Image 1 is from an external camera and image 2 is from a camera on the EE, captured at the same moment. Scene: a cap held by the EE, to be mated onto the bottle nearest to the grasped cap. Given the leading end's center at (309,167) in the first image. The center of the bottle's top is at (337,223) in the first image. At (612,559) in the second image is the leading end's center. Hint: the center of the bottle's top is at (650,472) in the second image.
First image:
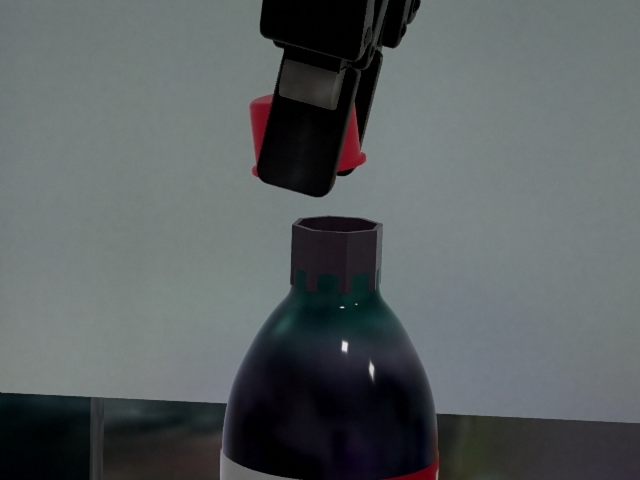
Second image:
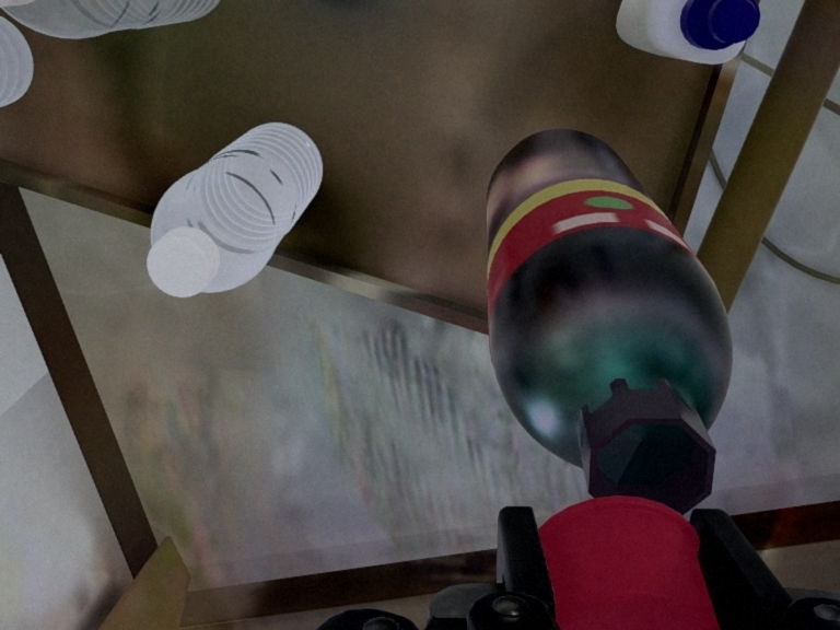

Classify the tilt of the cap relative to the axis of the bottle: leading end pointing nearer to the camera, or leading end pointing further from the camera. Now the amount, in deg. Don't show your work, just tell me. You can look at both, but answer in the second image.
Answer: 9° nearer

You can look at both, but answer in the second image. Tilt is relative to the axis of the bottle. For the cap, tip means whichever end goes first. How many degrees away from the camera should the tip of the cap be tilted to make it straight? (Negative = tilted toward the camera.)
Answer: 9°

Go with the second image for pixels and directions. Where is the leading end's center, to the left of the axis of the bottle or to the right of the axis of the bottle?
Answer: Left

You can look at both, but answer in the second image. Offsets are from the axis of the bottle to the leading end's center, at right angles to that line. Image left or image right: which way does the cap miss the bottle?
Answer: Image left

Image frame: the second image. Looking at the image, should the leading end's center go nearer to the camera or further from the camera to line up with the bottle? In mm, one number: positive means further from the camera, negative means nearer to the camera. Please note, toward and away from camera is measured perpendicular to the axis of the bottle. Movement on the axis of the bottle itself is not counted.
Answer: -7.3

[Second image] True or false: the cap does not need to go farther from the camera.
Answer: True
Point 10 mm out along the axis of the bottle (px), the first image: (339,188)
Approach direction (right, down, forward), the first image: [-0.04, 0.98, 0.21]
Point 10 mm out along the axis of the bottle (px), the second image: (661,501)
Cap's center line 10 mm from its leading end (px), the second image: (620,602)
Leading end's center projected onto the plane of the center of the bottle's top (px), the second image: (601,516)
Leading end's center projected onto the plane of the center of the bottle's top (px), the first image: (307,214)
